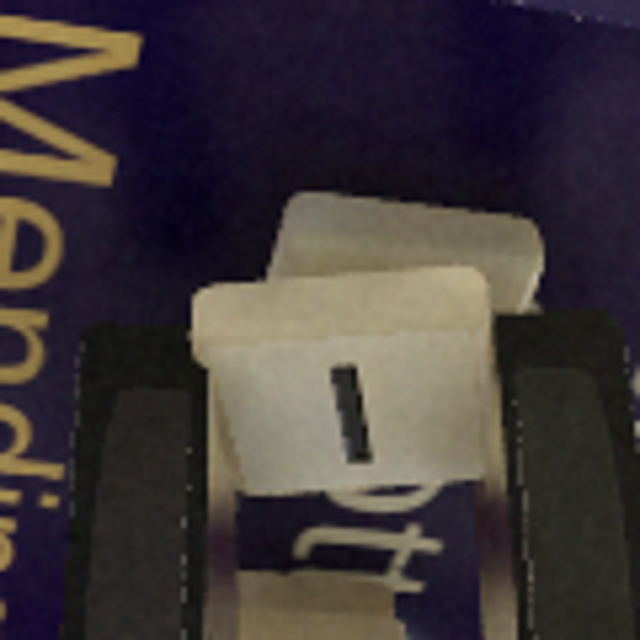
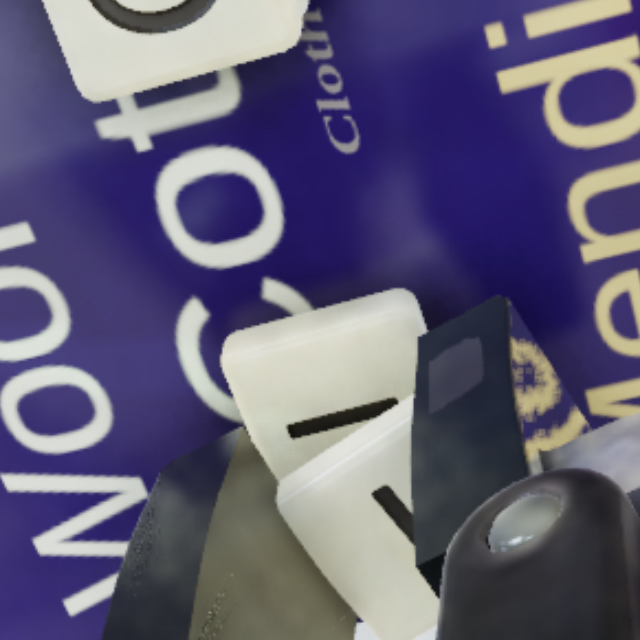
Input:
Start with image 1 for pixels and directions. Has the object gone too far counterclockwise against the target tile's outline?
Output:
Yes
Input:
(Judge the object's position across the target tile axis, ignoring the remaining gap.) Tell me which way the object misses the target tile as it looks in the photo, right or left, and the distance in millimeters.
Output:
Left, 3.1 millimeters
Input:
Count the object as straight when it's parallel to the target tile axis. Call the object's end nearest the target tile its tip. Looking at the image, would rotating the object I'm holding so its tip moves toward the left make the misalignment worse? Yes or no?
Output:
No
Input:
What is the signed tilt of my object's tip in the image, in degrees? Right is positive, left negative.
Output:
3°
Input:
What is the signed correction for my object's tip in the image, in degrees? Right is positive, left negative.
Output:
-3°
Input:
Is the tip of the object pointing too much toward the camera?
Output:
Yes
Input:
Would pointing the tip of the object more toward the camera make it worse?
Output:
Yes
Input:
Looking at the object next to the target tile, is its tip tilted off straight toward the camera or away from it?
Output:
Its tip is tilted off toward the camera.
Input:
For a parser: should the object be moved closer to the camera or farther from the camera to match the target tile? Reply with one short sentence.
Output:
It should be moved farther from the camera.
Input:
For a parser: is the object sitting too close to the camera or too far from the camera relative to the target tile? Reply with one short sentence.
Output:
It is too close to the camera.
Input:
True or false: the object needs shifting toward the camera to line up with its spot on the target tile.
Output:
False
